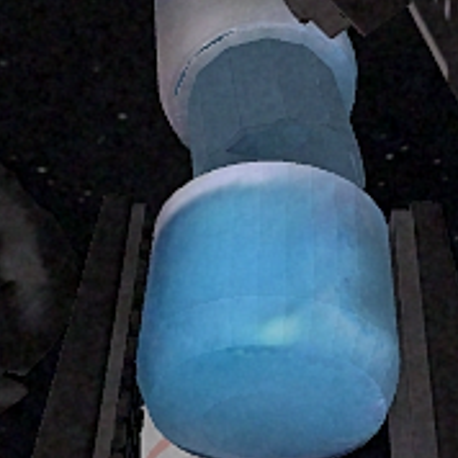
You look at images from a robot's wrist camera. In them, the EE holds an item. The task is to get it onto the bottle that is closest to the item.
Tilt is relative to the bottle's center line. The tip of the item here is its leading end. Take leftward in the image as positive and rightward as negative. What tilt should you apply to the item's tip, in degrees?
9.4°
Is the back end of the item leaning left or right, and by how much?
Left, 9.4°
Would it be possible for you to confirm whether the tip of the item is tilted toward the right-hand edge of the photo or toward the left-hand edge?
It is tilted toward the right-hand edge.
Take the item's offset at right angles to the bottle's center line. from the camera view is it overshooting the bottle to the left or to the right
to the left
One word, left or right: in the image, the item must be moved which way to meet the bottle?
right
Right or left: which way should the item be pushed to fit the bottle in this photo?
It should be pushed to the right.
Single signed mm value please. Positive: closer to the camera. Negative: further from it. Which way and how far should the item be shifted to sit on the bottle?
-8.4
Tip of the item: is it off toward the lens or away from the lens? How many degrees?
Toward the lens, 4.7°
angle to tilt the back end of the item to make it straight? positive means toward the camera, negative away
+4.7°
